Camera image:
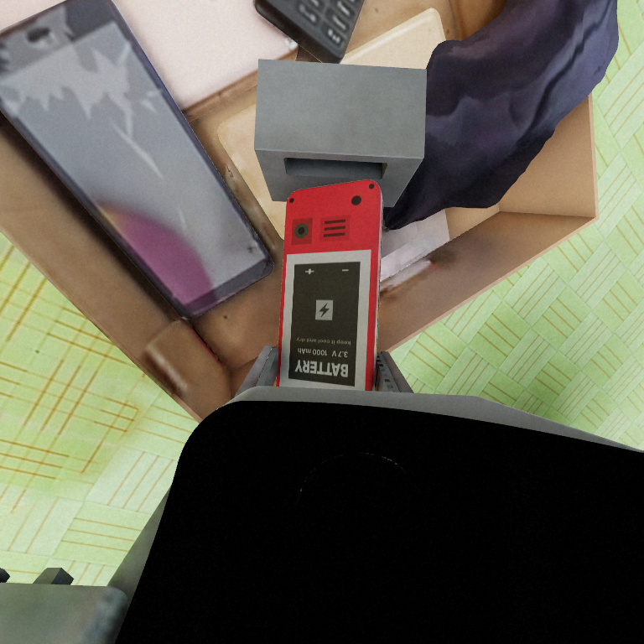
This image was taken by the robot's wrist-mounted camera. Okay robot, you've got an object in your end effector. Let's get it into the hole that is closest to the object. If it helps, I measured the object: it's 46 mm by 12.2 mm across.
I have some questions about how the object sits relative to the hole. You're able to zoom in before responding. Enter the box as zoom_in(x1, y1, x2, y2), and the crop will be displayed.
zoom_in(140, 110, 490, 460)
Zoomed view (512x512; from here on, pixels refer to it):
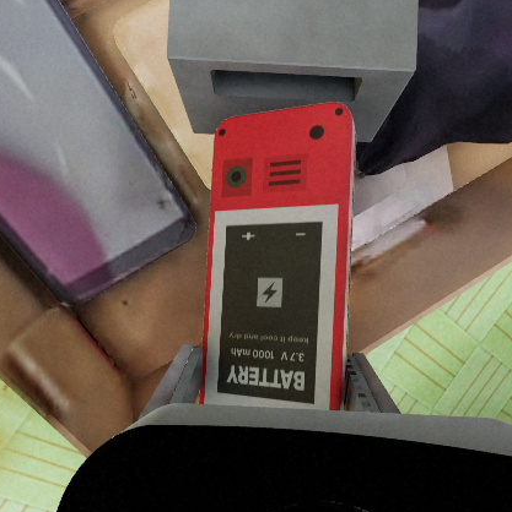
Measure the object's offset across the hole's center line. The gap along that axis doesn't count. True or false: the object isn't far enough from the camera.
False
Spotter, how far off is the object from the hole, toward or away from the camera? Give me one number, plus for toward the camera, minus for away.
-4.2 mm
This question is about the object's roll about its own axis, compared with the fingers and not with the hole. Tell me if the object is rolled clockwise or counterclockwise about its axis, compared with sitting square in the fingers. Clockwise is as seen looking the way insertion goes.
counterclockwise
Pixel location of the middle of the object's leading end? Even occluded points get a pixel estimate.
[284, 117]
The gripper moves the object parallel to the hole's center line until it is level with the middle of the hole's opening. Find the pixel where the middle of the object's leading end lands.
[285, 94]
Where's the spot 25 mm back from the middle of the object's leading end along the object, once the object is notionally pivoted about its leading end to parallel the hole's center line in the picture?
[281, 192]
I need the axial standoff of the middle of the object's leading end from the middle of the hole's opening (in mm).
7.8
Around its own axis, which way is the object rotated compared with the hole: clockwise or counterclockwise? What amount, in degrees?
21° counterclockwise
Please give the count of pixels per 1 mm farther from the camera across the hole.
1.9
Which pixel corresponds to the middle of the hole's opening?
[285, 86]
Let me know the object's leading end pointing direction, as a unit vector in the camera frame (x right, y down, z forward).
[0.05, -1.00, 0.04]
